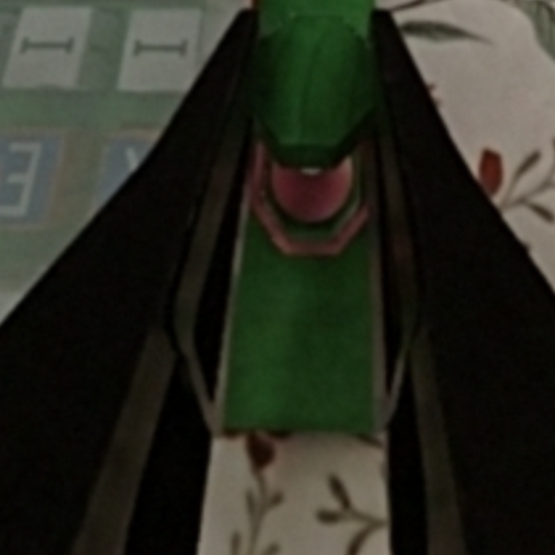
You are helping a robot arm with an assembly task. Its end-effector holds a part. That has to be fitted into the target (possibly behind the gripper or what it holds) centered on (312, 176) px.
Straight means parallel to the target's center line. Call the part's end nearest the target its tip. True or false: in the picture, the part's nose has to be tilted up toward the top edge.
True
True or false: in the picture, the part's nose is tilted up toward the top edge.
False
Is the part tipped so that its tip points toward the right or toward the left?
Its tip points toward the left.
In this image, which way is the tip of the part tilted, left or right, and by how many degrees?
Left, 4 degrees
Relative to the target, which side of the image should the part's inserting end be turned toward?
Right
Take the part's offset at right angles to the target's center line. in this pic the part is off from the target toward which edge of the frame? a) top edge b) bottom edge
b
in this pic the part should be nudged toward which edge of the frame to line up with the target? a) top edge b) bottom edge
a
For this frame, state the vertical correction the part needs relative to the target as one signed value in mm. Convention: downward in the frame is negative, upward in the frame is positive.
+1.9 mm
